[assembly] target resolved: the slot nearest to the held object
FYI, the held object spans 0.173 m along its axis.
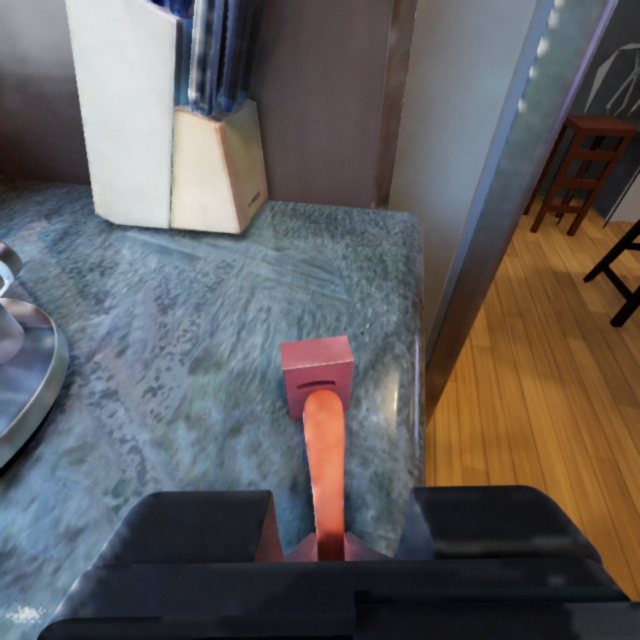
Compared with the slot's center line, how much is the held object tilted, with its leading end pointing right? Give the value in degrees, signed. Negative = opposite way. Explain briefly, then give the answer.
Leading end at [322, 391]
50 mm back along its center line: [329, 485]
If it were straight, that would be at [339, 481]
The difference has a component of 11.0 px left
At about 2.11 px/mm, that's 11.0 / 2.11 = 5.2 mm
Its back end leans asin(5.2 / 50) = 6° that way, so its leading end points right
Answer: 6
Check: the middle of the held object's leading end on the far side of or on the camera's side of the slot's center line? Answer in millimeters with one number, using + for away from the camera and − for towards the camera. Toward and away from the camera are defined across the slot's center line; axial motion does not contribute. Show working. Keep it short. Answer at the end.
Leading end at [322, 391], slot at [315, 385]
Gap along the axis ≈ 0.4 mm
Pushed straight in, it lands at [322, 390]
Its miss has a component of 6.7 px away from the camera
Scale that way ≈ 0.99 px/mm
Offset = 6.7 / 0.99 = 6.8 mm
Answer: 6.8
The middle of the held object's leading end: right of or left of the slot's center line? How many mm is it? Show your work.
Leading end at [322, 391], slot at [315, 385]
Gap along the axis ≈ 0.4 mm
Pushed straight in, it lands at [322, 390]
Its miss has a component of 5.6 px right
Scale that way ≈ 1.75 px/mm
Offset = 5.6 / 1.75 = 3.2 mm
Answer: right, 3.2 mm
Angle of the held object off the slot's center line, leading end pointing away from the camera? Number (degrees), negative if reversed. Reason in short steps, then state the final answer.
If it were straight, the held object would be seen about 57° from end-on
It's seen about 62° from end-on
Its back end leans 62 - 57 = 5° away from the camera, so its leading end points towards the camera
Answer: -5
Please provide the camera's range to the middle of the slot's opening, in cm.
18.5 cm
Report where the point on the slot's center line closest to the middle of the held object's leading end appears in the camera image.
[316, 385]
